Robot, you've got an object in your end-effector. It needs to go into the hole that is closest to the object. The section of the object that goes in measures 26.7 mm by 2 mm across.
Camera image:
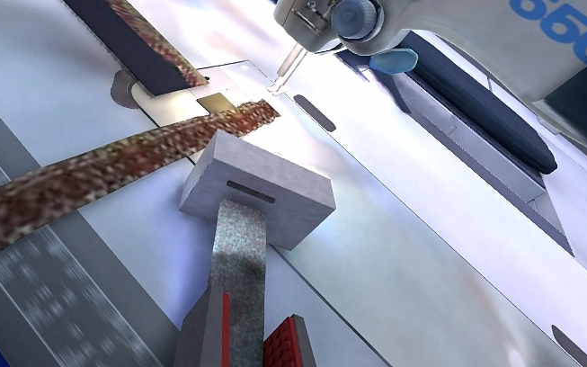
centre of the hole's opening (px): (251, 192)
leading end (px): (244, 205)
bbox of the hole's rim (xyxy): [226, 181, 275, 202]
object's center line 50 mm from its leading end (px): (235, 299)
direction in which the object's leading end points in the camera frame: [0.05, -0.67, 0.74]
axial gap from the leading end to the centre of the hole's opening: 0.45 cm
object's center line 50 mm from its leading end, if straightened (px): (239, 297)
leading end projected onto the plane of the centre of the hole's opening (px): (244, 199)

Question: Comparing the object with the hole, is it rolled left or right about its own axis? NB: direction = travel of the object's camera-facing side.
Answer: left

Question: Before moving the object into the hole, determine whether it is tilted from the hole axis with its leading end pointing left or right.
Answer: right

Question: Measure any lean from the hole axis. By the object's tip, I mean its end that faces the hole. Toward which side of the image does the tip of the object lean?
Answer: Right

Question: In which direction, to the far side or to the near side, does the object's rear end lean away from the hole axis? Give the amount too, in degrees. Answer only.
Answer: far side, 2°

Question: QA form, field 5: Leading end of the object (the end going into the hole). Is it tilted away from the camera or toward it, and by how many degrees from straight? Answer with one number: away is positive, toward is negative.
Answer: -2°

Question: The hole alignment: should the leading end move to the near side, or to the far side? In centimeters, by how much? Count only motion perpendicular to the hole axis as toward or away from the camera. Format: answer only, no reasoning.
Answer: near side, 0.55 cm

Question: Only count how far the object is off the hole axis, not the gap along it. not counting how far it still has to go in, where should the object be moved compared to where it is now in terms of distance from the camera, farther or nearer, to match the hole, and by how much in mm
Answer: nearer, 5.5 mm

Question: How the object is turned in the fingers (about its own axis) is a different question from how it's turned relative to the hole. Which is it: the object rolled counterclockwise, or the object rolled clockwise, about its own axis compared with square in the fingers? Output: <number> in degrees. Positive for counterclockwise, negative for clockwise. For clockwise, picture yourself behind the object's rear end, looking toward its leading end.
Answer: 6
